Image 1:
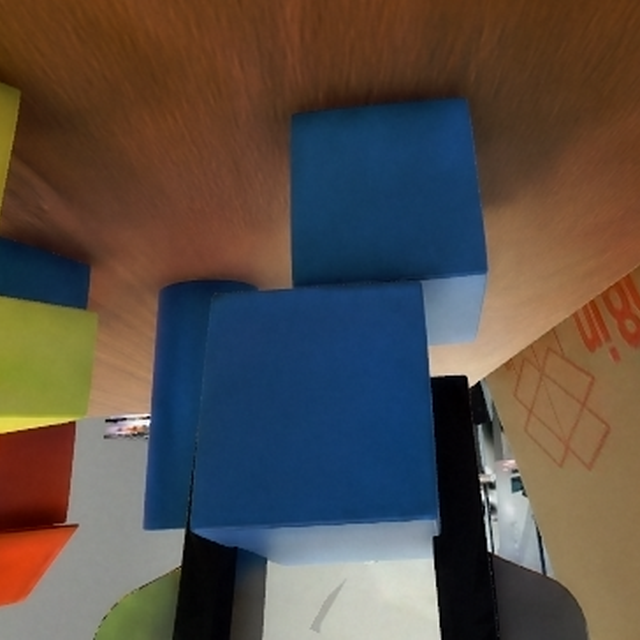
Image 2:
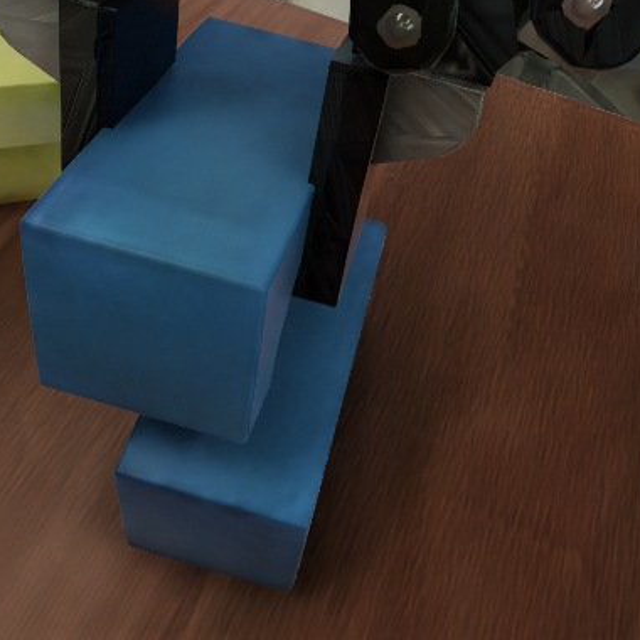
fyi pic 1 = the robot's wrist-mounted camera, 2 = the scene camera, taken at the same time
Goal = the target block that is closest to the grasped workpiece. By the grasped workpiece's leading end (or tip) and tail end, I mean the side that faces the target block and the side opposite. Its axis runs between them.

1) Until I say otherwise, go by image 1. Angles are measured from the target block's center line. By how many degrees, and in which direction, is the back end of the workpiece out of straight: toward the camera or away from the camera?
9°, toward the camera

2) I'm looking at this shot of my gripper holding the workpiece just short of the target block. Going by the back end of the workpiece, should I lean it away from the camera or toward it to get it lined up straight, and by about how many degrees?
Away from the camera, 9°

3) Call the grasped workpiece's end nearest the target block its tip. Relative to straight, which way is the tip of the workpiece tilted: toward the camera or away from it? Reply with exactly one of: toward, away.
away

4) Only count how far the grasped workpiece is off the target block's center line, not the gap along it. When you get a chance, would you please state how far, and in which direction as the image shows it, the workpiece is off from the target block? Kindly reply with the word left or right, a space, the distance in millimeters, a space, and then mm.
left 10.8 mm

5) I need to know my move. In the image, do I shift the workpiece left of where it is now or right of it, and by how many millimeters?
Right of it, 10.8 mm

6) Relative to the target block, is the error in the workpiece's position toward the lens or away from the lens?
Toward the lens
